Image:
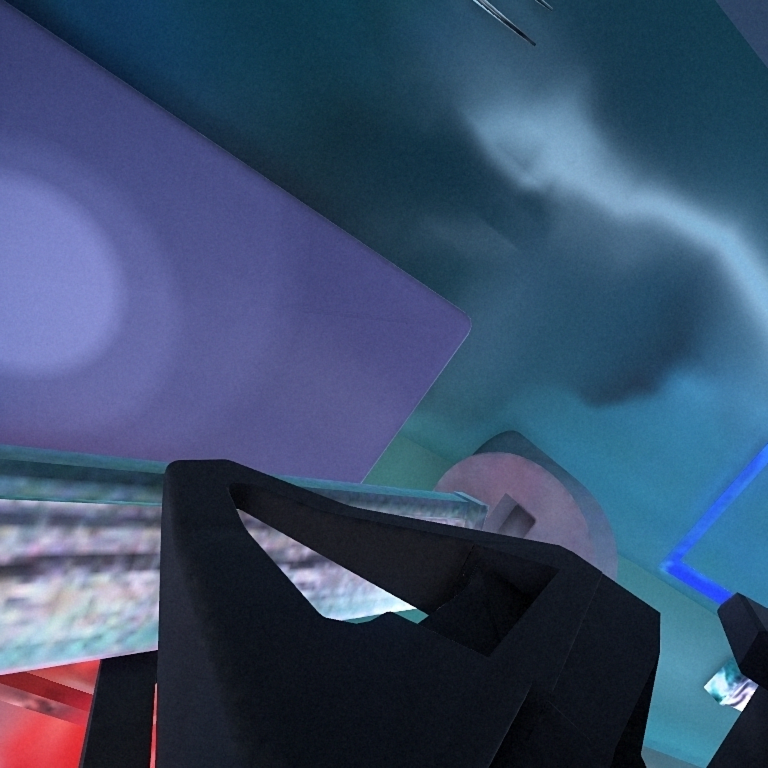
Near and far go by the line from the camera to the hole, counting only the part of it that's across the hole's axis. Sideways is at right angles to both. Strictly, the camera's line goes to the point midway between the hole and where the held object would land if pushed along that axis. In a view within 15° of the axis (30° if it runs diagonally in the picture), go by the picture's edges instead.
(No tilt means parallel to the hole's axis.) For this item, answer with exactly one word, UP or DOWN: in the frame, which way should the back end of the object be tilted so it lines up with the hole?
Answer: DOWN

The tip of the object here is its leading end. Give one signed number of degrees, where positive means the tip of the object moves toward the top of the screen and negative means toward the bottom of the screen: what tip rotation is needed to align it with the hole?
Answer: 2

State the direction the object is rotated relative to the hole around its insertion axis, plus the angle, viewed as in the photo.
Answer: counterclockwise, 18°

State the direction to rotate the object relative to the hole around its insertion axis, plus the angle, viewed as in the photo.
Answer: clockwise, 18°

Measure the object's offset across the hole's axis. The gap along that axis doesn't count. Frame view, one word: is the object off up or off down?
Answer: down

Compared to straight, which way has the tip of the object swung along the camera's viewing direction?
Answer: Toward the camera
